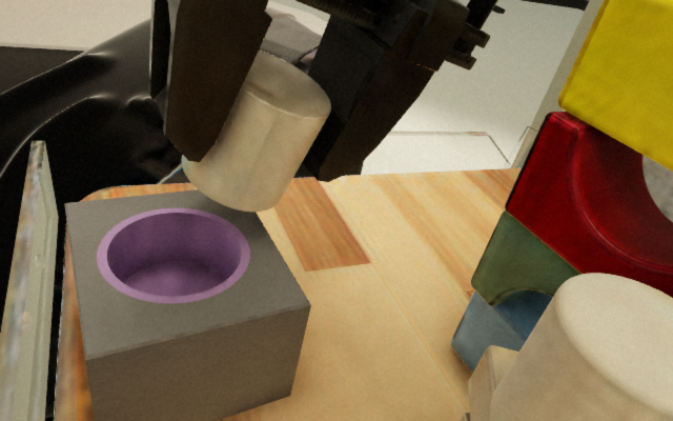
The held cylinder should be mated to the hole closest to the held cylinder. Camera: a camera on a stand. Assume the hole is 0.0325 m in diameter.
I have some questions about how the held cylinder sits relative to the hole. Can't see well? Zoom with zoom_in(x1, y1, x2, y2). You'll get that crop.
zoom_in(10, 10, 370, 370)
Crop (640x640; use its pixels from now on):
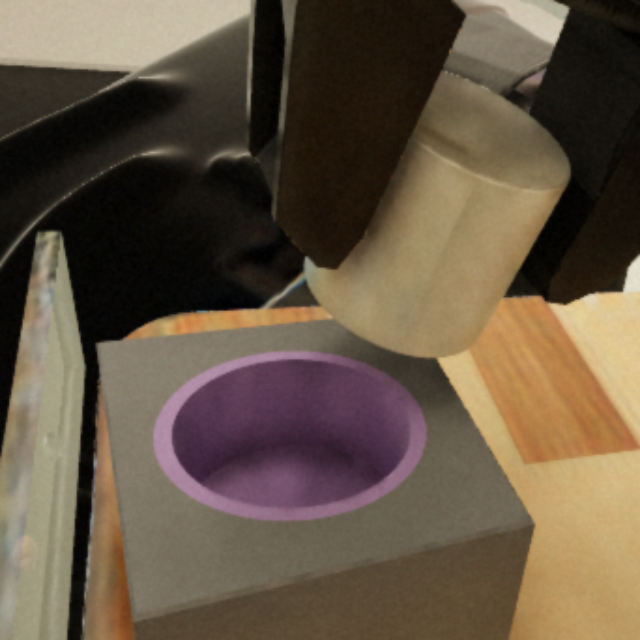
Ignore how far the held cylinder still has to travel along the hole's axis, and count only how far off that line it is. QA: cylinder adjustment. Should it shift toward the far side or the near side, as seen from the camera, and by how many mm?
Near side, 14.6 mm
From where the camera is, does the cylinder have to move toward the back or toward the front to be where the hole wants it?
front
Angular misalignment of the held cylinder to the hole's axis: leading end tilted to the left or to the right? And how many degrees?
left, 16 deg
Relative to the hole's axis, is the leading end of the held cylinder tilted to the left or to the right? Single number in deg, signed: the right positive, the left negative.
-16
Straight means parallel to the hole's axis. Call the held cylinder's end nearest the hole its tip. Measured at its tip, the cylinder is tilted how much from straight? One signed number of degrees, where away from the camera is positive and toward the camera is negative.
+5°
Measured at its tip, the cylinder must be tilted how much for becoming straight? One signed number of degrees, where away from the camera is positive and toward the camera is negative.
-5°
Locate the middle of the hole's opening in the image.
(296, 426)
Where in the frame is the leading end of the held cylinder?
(396, 294)
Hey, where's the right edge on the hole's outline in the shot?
(411, 429)
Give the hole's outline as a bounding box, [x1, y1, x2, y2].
[172, 359, 411, 508]
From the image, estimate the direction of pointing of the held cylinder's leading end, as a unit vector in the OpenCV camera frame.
[-0.47, 0.71, 0.52]
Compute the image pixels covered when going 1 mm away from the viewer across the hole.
4.6
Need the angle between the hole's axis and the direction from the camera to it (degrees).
50 deg
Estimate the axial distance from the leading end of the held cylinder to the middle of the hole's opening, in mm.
14.4 mm
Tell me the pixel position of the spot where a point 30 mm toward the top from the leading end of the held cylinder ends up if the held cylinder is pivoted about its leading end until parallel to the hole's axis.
(413, 101)
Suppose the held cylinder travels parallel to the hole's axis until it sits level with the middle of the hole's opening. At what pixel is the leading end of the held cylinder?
(390, 369)
